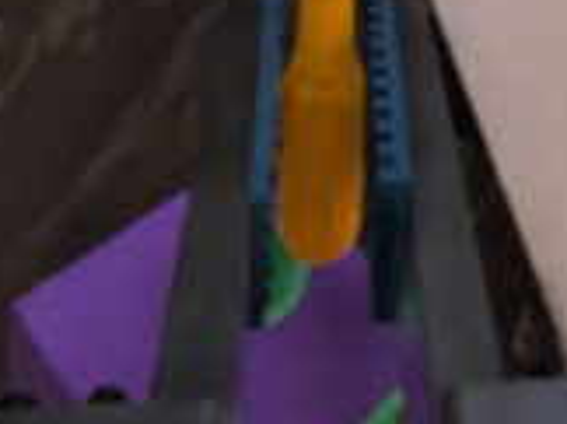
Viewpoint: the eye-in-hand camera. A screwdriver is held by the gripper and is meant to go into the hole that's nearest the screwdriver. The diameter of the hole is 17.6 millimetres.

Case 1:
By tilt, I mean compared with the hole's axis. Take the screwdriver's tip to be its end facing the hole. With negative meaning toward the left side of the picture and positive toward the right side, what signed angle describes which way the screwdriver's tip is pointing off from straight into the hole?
+5°

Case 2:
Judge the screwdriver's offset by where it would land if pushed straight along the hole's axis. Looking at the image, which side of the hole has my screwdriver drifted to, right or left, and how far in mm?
Right, 11.7 mm

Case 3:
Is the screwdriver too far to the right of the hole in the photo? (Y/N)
Y

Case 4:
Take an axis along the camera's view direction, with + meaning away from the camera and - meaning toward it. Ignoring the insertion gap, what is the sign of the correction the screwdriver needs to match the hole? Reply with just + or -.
+

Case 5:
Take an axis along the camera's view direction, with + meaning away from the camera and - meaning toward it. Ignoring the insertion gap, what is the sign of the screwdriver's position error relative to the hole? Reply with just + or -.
-

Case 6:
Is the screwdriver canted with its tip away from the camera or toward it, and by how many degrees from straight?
Tip toward the camera, 6°

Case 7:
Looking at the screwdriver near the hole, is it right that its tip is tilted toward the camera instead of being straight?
Yes

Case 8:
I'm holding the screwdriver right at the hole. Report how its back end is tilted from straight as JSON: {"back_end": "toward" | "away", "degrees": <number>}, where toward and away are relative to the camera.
{"back_end": "away", "degrees": 6}
